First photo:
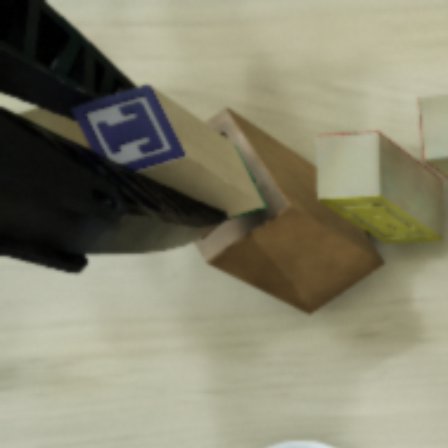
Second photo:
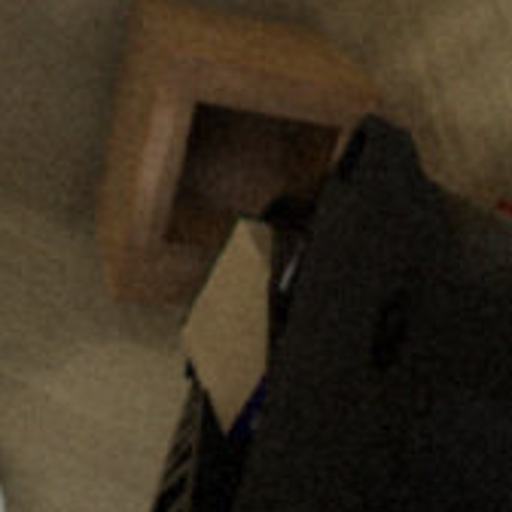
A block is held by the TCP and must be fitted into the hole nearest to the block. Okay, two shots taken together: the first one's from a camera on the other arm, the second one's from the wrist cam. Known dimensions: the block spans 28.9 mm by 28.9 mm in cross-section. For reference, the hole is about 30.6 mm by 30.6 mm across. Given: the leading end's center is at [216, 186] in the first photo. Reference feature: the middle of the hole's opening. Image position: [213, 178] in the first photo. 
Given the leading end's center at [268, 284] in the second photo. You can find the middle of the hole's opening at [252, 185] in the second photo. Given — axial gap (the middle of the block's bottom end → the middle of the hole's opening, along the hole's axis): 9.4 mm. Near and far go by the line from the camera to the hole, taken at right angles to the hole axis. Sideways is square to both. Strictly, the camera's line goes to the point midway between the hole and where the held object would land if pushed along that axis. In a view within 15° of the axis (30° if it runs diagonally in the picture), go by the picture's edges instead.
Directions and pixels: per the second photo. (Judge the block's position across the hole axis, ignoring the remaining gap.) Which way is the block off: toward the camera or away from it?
Away from the camera, 17.0 mm.

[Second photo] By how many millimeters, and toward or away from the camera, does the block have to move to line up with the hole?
17.0 mm toward the camera.

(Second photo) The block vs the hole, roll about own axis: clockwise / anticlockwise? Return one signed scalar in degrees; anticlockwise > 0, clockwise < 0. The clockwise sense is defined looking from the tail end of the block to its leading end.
-10

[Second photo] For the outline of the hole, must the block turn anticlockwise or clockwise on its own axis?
anticlockwise

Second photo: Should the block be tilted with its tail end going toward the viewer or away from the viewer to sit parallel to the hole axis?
toward

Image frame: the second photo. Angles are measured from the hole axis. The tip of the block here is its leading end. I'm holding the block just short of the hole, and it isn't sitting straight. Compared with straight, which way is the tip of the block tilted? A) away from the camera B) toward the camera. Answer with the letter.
B
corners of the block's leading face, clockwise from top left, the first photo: [164, 165], [235, 143], [267, 207], [197, 230]
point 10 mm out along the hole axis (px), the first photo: [182, 160]
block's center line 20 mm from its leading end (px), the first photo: [159, 150]
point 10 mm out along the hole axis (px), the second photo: [265, 208]
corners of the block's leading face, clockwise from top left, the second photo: [238, 215], [357, 241], [293, 342], [177, 328]
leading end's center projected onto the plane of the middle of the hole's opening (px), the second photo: [256, 260]
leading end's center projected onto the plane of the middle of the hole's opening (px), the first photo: [244, 202]

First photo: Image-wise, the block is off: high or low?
Low
